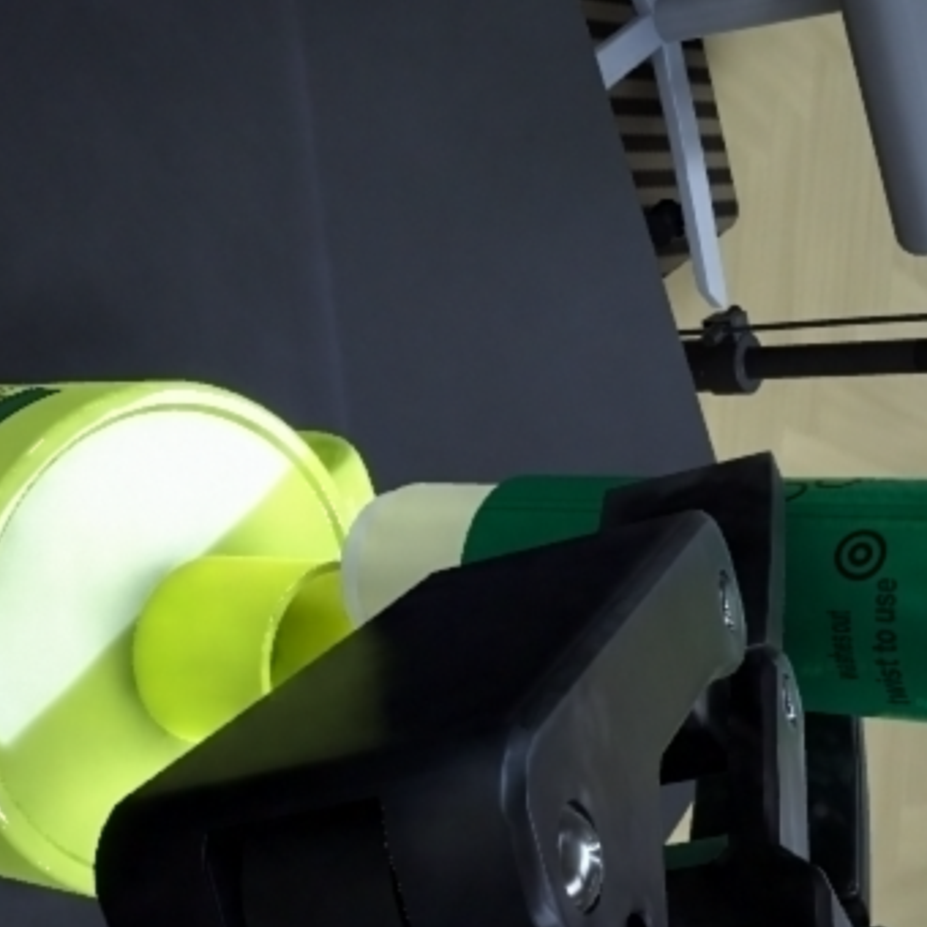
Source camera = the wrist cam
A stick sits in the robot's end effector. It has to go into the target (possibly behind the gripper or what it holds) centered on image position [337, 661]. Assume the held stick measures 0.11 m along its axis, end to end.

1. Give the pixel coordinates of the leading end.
(394, 571)
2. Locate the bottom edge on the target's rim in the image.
(330, 753)
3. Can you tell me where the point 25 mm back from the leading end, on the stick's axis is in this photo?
(525, 578)
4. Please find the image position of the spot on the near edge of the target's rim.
(269, 659)
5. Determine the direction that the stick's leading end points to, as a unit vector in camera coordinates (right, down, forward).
[-0.85, -0.04, 0.52]
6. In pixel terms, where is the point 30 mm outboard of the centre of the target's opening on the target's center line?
(493, 676)
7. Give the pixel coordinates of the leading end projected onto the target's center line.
(364, 664)
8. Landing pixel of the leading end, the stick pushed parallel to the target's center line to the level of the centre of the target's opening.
(367, 569)
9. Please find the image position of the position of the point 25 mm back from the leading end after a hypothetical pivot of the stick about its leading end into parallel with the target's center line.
(524, 577)
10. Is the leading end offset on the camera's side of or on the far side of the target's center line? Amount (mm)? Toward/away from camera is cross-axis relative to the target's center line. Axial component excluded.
4.9 mm to the far side
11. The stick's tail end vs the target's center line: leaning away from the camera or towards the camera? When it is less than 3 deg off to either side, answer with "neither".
neither
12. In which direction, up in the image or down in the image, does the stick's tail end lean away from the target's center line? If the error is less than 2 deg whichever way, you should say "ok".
ok
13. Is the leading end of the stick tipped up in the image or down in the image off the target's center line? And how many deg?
0 deg
